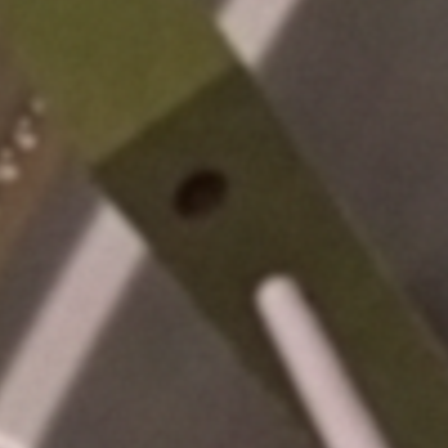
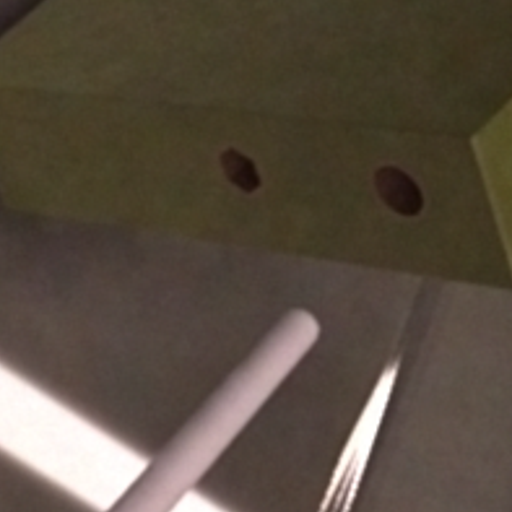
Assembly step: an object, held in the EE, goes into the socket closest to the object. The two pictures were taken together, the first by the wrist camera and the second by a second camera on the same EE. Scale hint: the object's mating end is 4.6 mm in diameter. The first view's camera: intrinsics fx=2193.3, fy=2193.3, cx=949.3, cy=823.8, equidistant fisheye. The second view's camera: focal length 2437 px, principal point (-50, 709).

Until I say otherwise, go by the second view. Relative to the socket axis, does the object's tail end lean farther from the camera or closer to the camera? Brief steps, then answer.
If it were straight, the object would be seen about 57° from end-on
It's seen about 48° from end-on
Its tail end leans 57 - 48 = 9° closer to the camera, so its leading end points farther from the camera
Answer: Closer
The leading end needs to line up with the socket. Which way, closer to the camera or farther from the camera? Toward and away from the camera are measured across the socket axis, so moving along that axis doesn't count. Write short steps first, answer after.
The second view: leading end at (305, 321), socket at (398, 191)
The first view: leading end at (275, 291), socket at (200, 193)
Let g be the gap along the axis, d the offset away from the second view's camera, and s the offset downward in the second view
s ≈ 3.0 mm
In the second view it looks 15.8 mm out along the axis: 0.81 g + 0.59 d = 15.8
In the first view it looks 1.0 mm across the axis (right is positive): 0.65 d + 0.76 s = 1.0
Solving: g = 20.9 mm, d = -2.0 mm
Answer: Farther
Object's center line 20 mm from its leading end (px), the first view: (337, 410)
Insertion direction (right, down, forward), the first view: [-0.57, -0.74, 0.36]
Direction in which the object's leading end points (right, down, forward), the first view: [-0.49, -0.71, 0.51]
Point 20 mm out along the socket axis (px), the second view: (283, 302)
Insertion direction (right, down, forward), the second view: [0.67, -0.66, 0.35]
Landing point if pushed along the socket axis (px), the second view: (425, 203)
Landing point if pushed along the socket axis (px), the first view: (196, 169)
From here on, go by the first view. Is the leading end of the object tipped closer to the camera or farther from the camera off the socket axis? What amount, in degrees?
Farther, 9°
